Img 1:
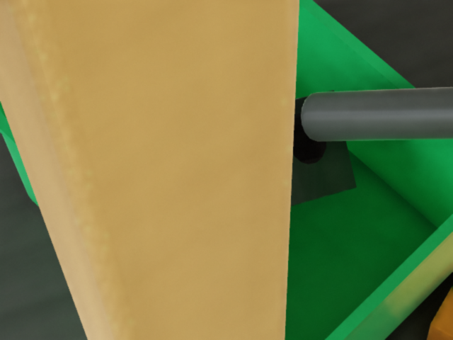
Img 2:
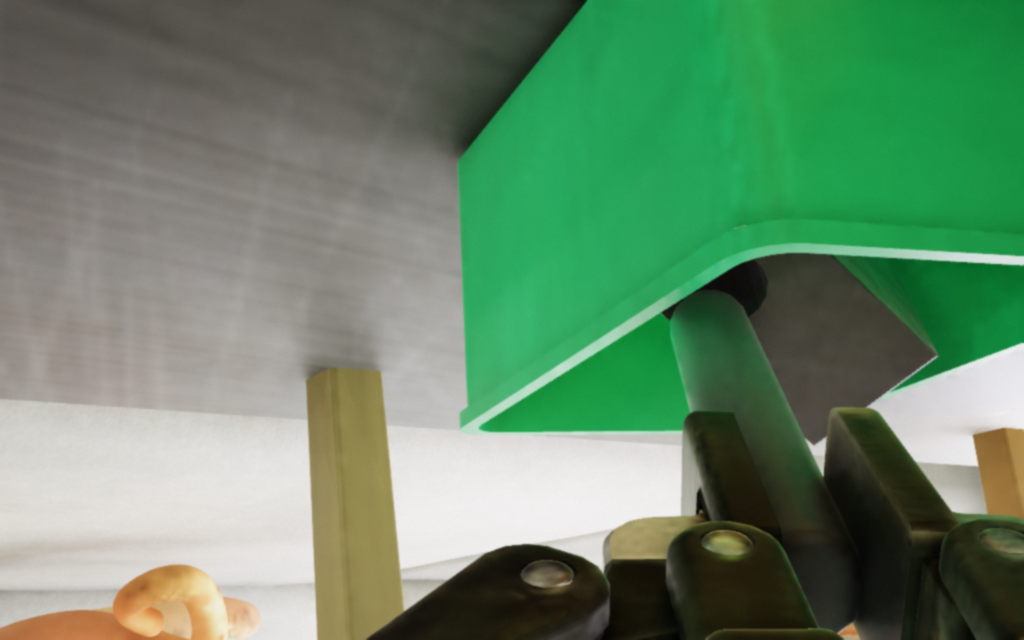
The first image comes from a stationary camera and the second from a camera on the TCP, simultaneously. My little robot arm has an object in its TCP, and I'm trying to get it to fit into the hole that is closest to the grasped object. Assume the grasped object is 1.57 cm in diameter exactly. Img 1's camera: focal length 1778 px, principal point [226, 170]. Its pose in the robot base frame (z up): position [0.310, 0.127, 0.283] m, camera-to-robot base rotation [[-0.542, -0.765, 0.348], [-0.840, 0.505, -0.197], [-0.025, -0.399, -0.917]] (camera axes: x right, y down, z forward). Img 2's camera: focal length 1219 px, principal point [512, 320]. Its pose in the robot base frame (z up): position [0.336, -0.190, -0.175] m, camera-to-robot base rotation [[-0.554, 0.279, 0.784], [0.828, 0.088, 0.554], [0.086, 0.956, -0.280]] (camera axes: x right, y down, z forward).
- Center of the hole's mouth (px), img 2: [725, 288]
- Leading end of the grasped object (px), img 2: [708, 324]
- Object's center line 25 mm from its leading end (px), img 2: [723, 366]
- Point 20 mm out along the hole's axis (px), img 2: [738, 340]
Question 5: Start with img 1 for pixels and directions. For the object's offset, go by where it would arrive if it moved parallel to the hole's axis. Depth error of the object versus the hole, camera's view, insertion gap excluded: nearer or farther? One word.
nearer
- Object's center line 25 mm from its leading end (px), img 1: [377, 115]
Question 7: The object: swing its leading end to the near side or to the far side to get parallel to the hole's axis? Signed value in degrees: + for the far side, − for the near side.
10
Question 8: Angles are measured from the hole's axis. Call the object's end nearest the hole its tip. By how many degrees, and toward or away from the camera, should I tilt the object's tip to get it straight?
10 degrees, away from the camera.
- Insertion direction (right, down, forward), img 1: [-0.63, 0.13, 0.76]
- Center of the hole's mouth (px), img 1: [307, 138]
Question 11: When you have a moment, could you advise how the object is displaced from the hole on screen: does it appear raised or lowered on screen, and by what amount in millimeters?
Raised, 6 mm
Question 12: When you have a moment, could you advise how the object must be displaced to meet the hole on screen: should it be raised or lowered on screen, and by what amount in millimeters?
Lowered, 6 mm
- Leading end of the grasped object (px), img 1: [313, 116]
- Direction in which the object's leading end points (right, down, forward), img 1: [-0.78, 0.00, 0.63]
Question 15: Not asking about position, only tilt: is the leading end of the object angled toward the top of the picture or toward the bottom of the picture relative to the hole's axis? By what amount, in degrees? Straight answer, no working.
9 deg up
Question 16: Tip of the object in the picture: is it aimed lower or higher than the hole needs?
higher
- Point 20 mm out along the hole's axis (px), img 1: [348, 129]
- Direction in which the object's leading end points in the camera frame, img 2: [0.04, -0.31, 0.95]
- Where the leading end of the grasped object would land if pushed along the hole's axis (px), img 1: [301, 119]
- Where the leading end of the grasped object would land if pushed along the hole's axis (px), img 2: [704, 309]
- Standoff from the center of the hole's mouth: 6 mm
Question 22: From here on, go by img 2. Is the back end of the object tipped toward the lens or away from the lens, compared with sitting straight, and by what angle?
Toward the lens, 13°
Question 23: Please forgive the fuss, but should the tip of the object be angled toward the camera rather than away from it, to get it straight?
Yes
